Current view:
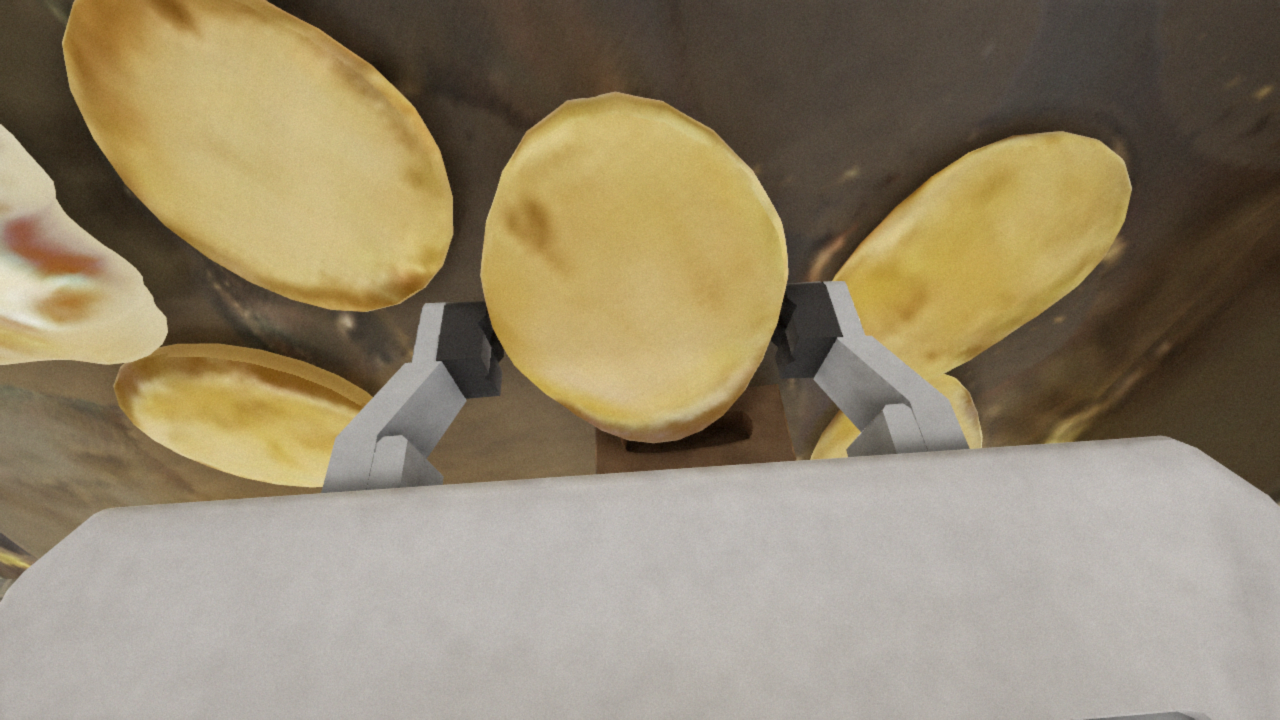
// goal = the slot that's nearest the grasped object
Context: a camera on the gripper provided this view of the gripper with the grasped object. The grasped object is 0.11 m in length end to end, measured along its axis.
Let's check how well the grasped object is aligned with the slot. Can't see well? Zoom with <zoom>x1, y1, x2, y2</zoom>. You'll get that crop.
<zoom>370, 0, 960, 590</zoom>
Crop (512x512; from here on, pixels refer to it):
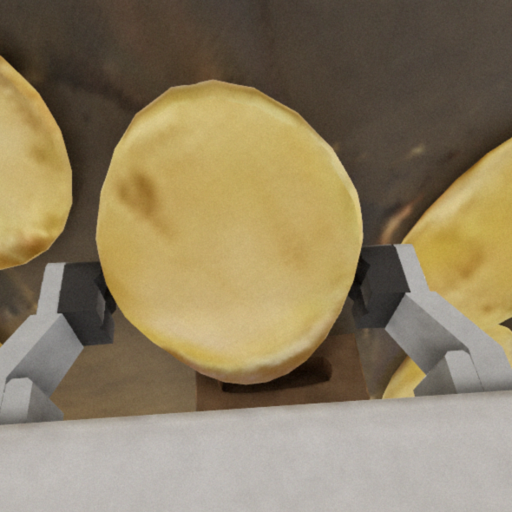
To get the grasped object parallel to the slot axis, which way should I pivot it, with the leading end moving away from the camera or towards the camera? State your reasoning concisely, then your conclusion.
If it were straight, the grasped object would be seen about 24° from end-on
It's seen about 29° from end-on
Its rear end leans 29 - 24 = 5° away from the camera, so its leading end points towards the camera
So: away
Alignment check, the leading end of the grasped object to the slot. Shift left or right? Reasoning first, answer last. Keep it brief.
Leading end at (255, 377), slot at (274, 374)
Gap along the axis ≈ 1.3 mm
Pushed straight in, it lands at (255, 378)
Its miss has a component of 18.8 px left
Scale that way ≈ 2.65 px/mm
Offset = 18.8 / 2.65 = 7.1 mm
So: right
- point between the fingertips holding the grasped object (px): (231, 263)
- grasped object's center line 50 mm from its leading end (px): (240, 292)
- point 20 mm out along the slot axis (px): (271, 350)
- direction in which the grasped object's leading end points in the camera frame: [0.13, 0.60, 0.79]
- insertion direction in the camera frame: [0.12, 0.53, 0.84]
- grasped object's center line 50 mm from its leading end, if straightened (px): (240, 305)
